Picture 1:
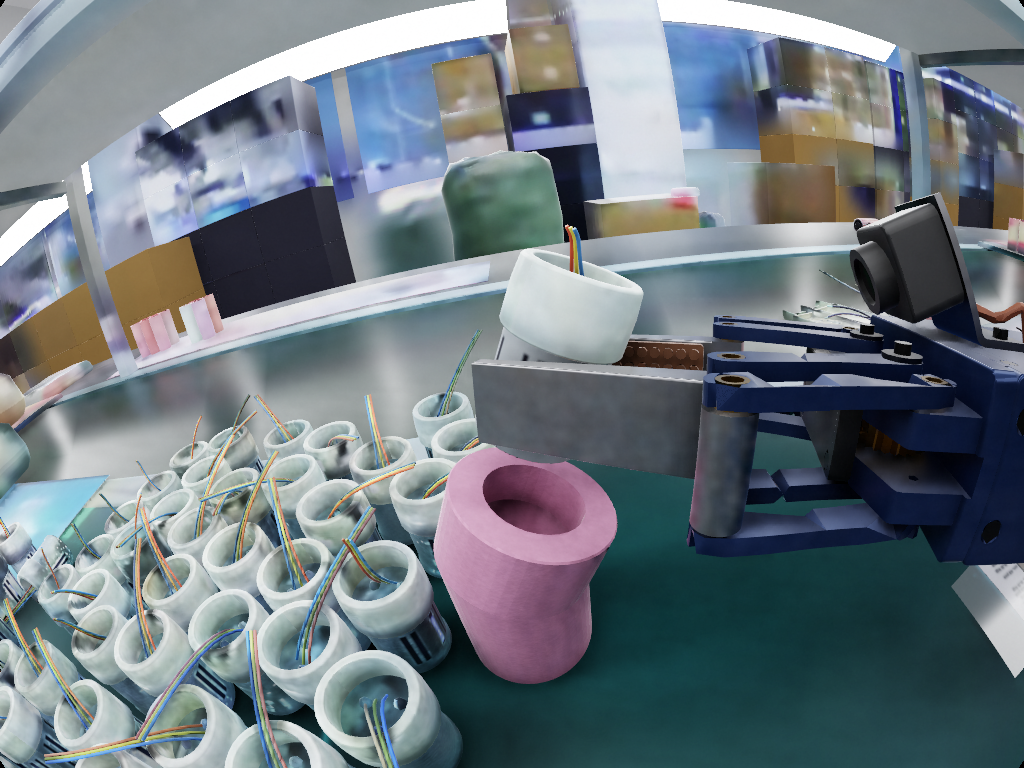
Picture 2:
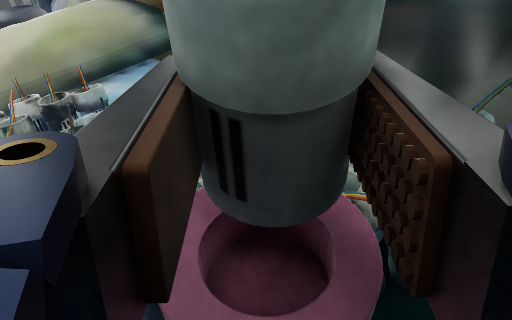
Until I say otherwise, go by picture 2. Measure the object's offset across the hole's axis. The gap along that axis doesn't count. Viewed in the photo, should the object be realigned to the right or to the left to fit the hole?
Left
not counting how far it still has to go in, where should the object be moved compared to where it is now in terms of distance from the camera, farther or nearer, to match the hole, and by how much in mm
nearer, 9.8 mm
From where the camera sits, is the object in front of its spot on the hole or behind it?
behind
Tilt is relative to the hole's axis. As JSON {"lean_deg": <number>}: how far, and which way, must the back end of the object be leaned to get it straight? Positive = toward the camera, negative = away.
{"lean_deg": -1.7}
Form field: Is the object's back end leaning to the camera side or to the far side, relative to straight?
The back end leans 1.7° to the camera side.
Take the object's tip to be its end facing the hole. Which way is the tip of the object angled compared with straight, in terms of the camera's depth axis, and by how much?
Away from the camera, 1.7°
